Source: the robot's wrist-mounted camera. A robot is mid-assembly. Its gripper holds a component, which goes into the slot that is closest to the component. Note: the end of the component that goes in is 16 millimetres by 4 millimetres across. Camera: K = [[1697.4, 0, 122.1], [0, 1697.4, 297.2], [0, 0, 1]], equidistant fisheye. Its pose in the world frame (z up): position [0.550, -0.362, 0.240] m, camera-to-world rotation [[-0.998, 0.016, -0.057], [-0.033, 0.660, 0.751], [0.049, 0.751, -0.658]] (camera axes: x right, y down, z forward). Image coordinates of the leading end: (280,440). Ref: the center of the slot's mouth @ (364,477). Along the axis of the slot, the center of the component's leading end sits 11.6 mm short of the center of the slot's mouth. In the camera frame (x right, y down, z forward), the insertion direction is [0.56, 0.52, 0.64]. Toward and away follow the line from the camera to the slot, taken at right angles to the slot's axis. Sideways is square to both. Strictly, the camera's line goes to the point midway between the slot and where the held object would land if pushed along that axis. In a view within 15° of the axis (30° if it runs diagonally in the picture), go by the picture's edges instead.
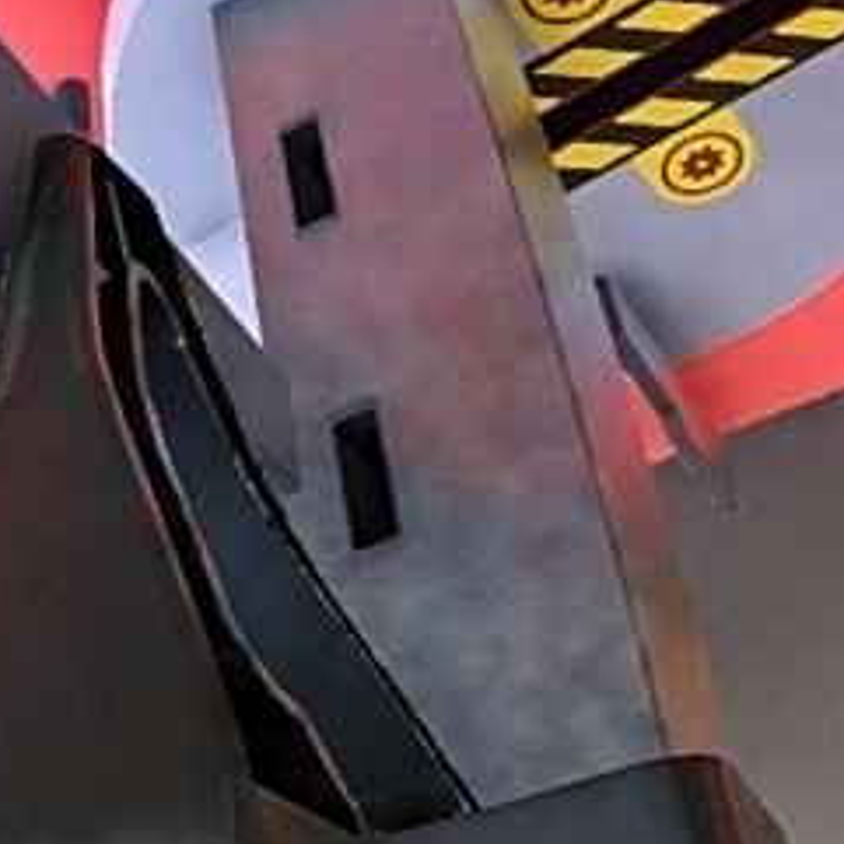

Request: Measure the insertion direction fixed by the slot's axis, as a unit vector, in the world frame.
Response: [-0.59, 0.81, 0.00]

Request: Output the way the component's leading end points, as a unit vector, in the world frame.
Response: [-0.52, 0.85, -0.03]

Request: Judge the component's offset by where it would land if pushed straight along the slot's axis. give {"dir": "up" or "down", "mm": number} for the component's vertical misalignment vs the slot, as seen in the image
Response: {"dir": "down", "mm": 3.3}

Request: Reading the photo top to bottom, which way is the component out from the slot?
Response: Toward the bottom

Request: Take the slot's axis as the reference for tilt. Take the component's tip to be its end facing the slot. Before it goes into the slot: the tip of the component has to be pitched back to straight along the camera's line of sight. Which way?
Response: Toward the lens

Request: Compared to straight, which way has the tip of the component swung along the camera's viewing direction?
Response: Away from the camera

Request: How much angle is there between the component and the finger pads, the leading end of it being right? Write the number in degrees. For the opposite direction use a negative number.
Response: 0.0

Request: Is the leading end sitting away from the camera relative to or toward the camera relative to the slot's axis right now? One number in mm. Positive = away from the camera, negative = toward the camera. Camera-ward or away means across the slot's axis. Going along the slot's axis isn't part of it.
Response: 2.2

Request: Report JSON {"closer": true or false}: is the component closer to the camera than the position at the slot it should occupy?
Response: {"closer": false}
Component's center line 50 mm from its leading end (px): (29,163)
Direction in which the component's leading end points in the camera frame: [0.49, 0.53, 0.69]
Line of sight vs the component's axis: 39.2 degrees
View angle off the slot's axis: 40.1 degrees
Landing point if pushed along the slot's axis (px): (332,489)
